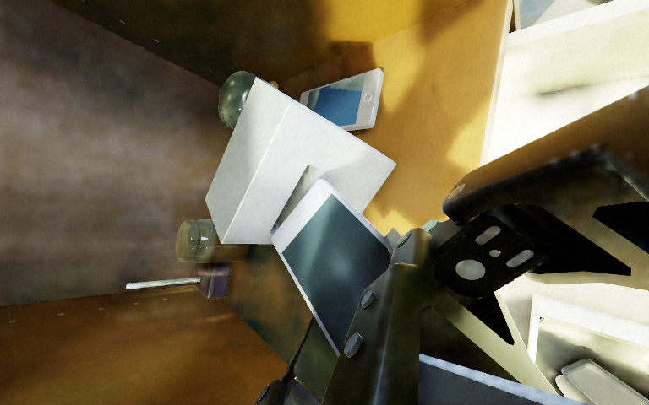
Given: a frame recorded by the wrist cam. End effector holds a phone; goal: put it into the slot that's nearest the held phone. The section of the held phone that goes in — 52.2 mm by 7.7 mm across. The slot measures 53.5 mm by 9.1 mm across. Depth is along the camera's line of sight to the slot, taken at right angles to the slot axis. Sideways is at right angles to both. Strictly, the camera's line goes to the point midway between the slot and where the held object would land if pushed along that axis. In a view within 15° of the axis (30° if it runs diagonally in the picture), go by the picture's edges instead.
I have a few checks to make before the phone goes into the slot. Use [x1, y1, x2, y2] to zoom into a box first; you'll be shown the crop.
[180, 130, 390, 340]
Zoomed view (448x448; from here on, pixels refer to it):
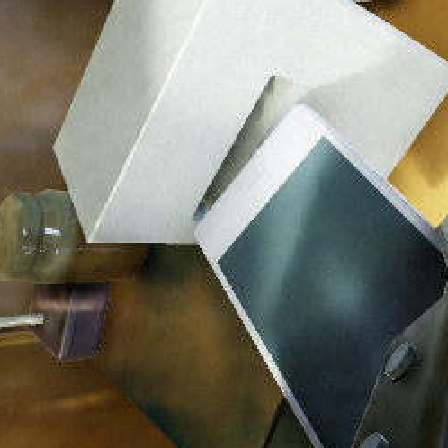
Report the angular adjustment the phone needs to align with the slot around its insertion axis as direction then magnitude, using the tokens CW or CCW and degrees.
CCW 13
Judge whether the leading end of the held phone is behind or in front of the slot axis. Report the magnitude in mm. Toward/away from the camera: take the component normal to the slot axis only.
4.5 mm behind
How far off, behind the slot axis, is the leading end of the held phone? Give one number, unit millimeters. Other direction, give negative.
4.5
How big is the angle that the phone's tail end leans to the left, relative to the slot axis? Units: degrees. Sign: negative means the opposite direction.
0
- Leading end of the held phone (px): (251, 168)
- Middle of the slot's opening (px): (240, 153)
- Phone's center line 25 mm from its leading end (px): (293, 223)
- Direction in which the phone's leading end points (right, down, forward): [-0.53, -0.57, 0.62]
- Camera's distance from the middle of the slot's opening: 14.6 cm
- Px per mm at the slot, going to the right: 3.4
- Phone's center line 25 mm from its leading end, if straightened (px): (293, 224)
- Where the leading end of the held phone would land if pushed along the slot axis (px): (245, 162)
